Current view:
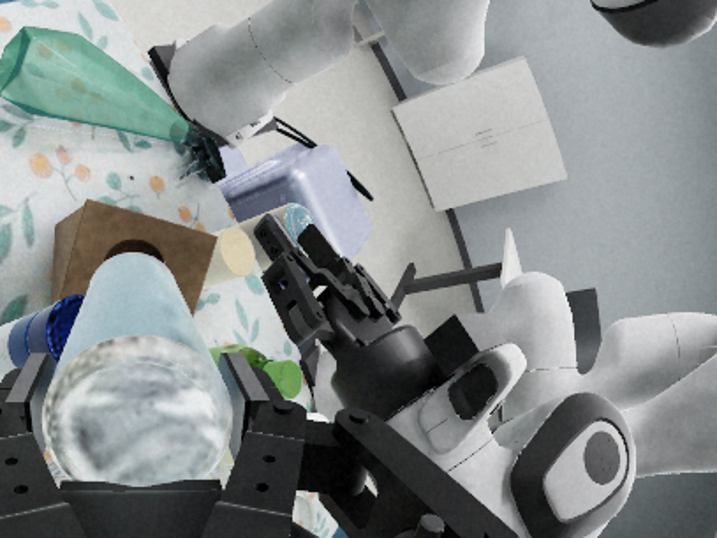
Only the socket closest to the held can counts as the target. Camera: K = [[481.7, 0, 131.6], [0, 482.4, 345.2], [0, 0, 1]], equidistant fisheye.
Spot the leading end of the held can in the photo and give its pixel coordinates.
(133, 296)
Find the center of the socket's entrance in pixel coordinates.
(133, 271)
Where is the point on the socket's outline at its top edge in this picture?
(133, 239)
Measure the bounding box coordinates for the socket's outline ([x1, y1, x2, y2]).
[101, 239, 166, 303]
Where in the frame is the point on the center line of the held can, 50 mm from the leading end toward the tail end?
(134, 323)
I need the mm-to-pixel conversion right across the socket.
1.2
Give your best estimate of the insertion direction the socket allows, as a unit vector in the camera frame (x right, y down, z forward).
[0.00, -0.27, 0.96]
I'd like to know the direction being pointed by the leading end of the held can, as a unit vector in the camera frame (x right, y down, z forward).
[-0.01, -0.35, 0.94]
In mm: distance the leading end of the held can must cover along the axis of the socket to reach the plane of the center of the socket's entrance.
Hard to tell from nearly end-on: probably 101 to 142 mm. A look from the side would settle it.
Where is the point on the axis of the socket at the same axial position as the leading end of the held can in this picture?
(134, 297)
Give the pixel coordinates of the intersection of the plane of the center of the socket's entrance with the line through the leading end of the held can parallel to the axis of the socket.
(132, 271)
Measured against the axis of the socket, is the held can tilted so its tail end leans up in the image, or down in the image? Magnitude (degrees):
down, 5°
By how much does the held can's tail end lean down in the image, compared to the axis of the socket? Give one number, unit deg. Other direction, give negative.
5
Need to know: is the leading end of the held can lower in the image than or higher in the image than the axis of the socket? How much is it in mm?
higher, 0.4 mm
